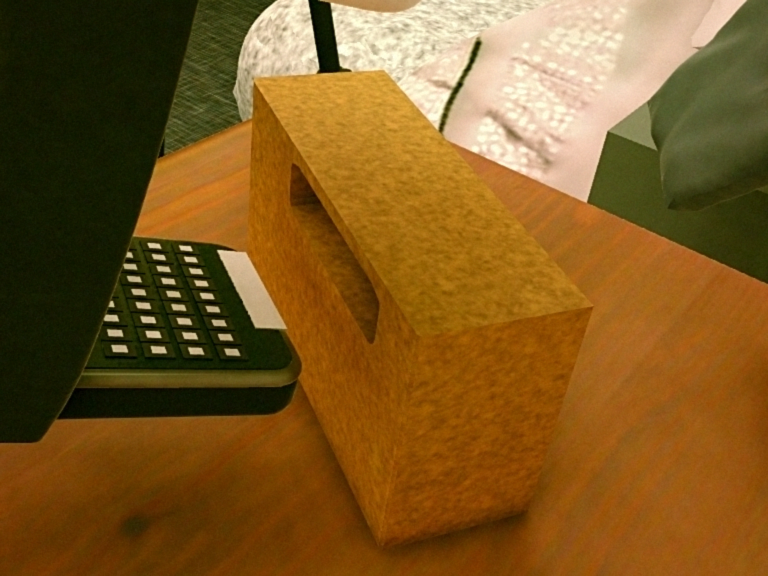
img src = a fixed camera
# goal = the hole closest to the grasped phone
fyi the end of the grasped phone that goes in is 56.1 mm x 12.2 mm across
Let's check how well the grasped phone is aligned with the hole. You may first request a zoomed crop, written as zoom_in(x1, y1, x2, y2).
zoom_in(0, 106, 470, 576)
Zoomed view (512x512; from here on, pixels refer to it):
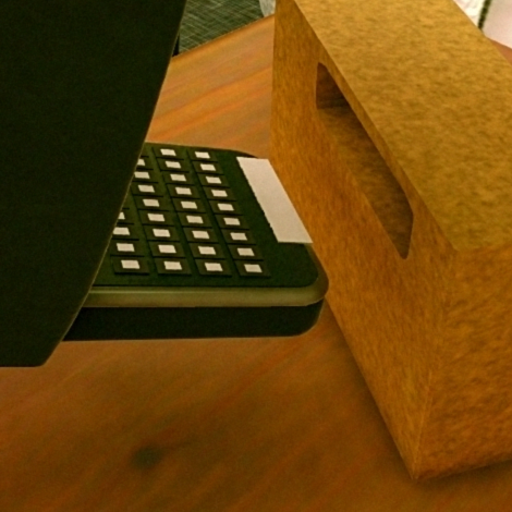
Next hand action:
Swing the grasped phone's back end 10.2 degrees toward the bottom of the picture and 7.3 degrees further from the camera, pivoting on its leading end. Turn it 4.9 degrees clockwise, as seen from its back end. Shift the grasped phone 14.8 mm toward the top of the picture and 1.8 mm nearer to the camera. Then guide it straight in.
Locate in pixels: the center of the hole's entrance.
(359, 152)
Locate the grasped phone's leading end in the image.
(293, 234)
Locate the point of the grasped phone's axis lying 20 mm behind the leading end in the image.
(198, 231)
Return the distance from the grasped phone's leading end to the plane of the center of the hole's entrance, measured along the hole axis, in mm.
16.0
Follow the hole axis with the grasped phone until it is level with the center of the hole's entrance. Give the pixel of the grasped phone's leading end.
(366, 222)
